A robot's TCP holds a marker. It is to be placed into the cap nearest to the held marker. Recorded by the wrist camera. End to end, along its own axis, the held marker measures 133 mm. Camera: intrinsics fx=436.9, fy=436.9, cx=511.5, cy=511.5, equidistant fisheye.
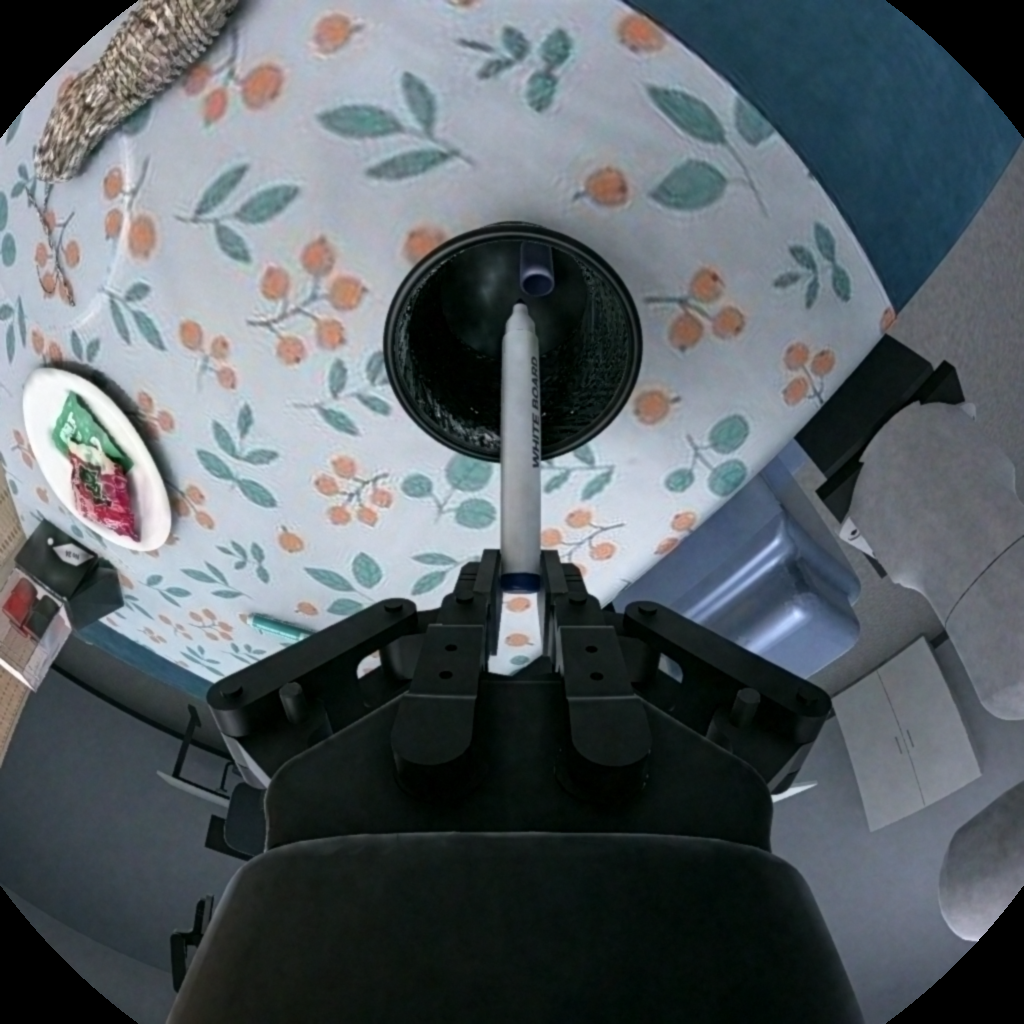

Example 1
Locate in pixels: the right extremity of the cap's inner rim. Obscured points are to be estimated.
[551, 285]

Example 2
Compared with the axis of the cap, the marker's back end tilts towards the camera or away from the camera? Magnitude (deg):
towards, 1.0 degrees

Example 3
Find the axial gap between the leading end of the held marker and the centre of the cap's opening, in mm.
6.0 mm

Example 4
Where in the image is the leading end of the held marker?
[520, 299]

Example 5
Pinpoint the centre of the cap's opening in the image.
[537, 285]

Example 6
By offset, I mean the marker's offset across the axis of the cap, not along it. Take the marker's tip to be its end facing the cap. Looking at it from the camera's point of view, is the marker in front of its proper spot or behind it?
behind

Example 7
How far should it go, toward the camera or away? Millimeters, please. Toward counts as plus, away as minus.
+3.8 mm

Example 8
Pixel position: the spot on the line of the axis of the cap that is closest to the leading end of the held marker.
[537, 293]

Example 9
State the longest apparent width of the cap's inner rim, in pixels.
29 px

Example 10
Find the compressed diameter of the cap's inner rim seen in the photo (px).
20 px

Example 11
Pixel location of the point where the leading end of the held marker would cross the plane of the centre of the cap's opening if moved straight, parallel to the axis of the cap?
[520, 290]

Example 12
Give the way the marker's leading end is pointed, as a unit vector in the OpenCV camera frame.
[0.01, -0.95, 0.31]

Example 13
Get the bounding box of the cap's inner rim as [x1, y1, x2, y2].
[522, 274, 551, 294]

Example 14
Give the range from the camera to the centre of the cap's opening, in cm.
21.3 cm
